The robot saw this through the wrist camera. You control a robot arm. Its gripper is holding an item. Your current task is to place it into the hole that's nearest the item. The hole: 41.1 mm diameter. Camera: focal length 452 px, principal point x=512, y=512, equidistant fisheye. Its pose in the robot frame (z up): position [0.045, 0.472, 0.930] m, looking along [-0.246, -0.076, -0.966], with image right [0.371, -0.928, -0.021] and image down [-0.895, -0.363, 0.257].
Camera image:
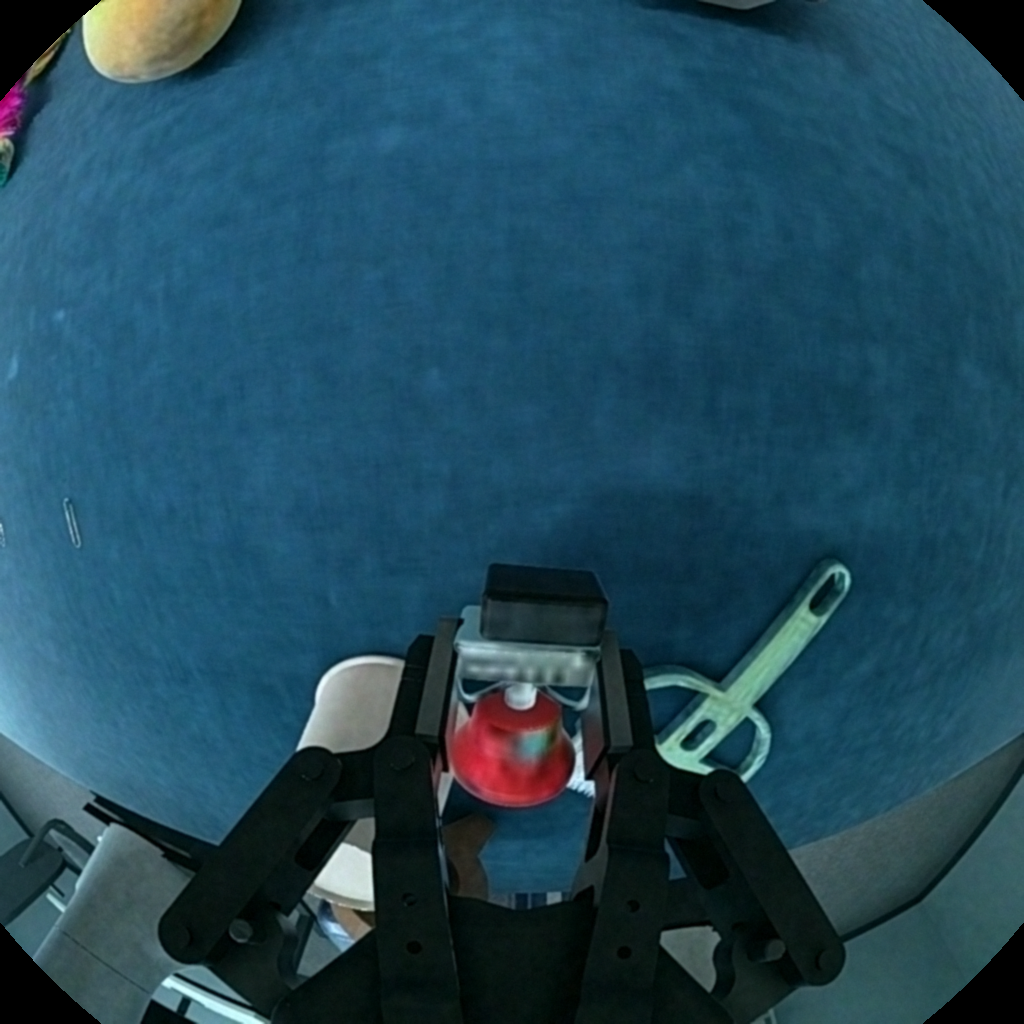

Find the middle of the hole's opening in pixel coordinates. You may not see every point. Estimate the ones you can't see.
x=415, y=876

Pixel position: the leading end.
x=511, y=763

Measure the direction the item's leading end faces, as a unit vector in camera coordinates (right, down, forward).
[-0.09, 0.97, 0.23]

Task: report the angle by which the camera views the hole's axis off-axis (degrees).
29°

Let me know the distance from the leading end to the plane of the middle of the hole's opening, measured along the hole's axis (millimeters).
94.0 mm

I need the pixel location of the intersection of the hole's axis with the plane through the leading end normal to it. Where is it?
x=487, y=755

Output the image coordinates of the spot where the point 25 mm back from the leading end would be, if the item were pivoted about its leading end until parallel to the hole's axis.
x=543, y=709

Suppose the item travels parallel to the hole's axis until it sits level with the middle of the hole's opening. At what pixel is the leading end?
x=433, y=881

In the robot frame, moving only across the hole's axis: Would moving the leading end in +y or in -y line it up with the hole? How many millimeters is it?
+y, 8.2 mm

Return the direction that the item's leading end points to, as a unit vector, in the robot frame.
[-0.96, -0.29, 0.03]

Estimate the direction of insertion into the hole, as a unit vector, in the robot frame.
[-1.00, 0.00, 0.00]

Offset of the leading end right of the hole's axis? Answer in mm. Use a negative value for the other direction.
7.9

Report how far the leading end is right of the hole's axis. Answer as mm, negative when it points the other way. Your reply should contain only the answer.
7.9

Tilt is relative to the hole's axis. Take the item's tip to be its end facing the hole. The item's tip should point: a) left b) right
a

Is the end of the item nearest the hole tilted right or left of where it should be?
right
